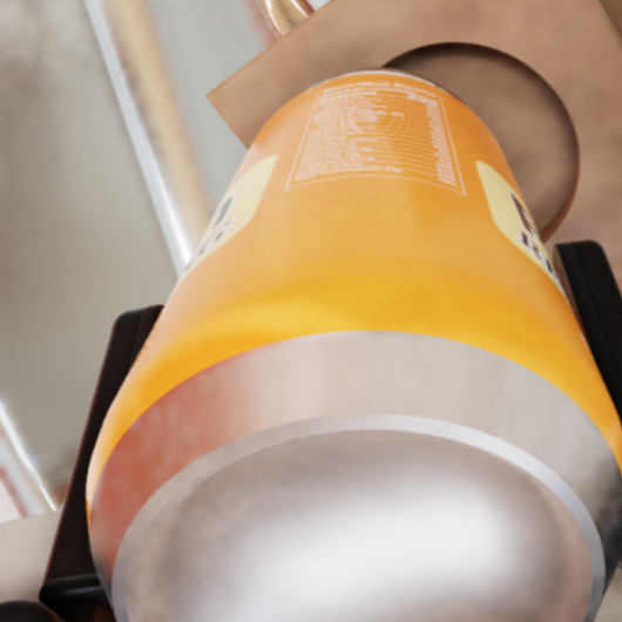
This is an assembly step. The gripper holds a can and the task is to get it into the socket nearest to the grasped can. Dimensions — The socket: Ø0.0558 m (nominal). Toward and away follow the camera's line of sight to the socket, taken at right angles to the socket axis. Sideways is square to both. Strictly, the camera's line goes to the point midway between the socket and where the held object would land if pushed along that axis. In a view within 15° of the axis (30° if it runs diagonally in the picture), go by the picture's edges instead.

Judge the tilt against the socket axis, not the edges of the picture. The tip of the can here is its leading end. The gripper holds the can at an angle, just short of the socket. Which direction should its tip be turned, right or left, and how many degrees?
Right, 11 degrees
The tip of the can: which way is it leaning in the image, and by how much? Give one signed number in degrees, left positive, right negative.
11°
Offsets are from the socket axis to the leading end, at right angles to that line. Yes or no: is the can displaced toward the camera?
No
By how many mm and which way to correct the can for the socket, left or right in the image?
13.5 mm right
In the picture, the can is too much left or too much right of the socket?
Too much left
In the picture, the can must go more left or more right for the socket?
More right
